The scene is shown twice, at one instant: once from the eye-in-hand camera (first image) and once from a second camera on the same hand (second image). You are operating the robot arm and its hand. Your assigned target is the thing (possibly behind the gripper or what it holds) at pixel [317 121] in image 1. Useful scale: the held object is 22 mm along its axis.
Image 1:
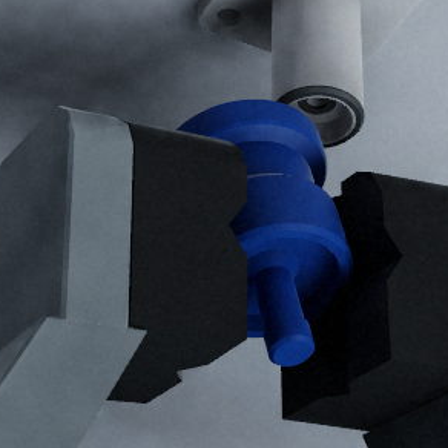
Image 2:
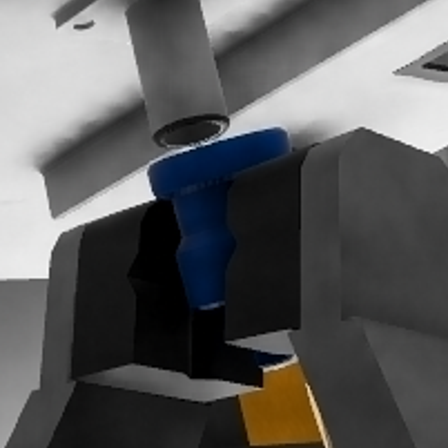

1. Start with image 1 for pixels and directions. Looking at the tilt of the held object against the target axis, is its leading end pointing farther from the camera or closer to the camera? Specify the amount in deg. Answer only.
7° farther
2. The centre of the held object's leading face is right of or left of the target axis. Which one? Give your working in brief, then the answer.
Leading end at [238, 158], target at [317, 121]
Gap along the axis ≈ 4.0 mm
Pushed straight on, it lands at [239, 122]
Its miss has a component of 77.6 px left
Scale that way ≈ 11.32 px/mm
Offset = 77.6 / 11.32 = 6.9 mm
Final answer: left
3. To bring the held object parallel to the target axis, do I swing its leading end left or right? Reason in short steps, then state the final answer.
Leading end at [238, 158]
20 mm back along its center line: [286, 332]
If it were straight, that would be at [232, 356]
The difference has a component of 54.3 px right
At about 12.81 px/mm, that's 54.3 / 12.81 = 4.2 mm
Its tail end leans asin(4.2 / 20) = 12° that way, so its leading end points left
Final answer: right
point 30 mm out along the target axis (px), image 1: [320, 420]
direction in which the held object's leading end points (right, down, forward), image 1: [-0.29, -0.64, 0.72]
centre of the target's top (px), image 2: [192, 134]
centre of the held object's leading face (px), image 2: [215, 147]
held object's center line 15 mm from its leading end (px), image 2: [256, 292]
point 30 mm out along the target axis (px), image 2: [259, 418]
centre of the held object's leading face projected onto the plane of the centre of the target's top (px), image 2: [206, 110]
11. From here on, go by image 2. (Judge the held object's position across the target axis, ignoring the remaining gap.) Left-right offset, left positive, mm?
-2.0 mm
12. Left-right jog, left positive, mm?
2.0 mm
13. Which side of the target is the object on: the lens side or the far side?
the lens side
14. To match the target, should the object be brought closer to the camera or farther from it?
Farther
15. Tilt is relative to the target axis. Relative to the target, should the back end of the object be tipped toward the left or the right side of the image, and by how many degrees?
Toward the left side, 2 degrees
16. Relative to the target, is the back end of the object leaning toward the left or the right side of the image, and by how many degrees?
Toward the right side, 2 degrees
